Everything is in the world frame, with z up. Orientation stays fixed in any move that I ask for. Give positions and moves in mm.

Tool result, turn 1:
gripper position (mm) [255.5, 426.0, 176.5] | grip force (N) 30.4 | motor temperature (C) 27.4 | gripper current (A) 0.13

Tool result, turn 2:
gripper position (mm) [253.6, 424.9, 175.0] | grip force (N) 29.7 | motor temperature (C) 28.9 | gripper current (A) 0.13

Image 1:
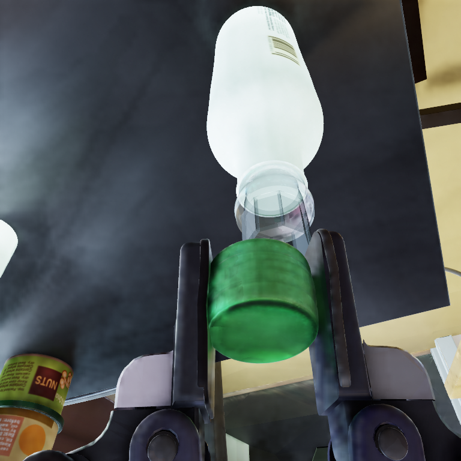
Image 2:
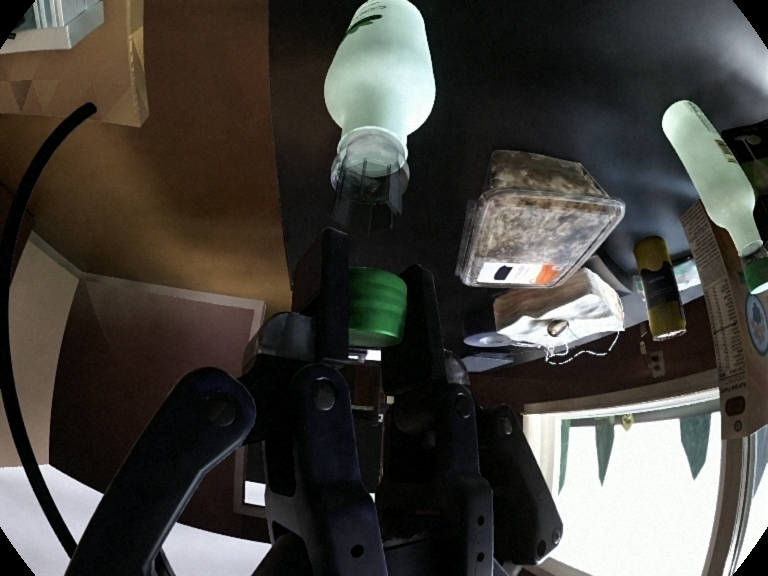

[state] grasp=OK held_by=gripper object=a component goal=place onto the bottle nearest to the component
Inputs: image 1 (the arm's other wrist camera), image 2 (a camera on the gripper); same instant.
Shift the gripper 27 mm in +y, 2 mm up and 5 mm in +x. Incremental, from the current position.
[5.0, 27.0, 2.0]
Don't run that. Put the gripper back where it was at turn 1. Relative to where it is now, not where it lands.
[1.9, 1.1, 1.5]
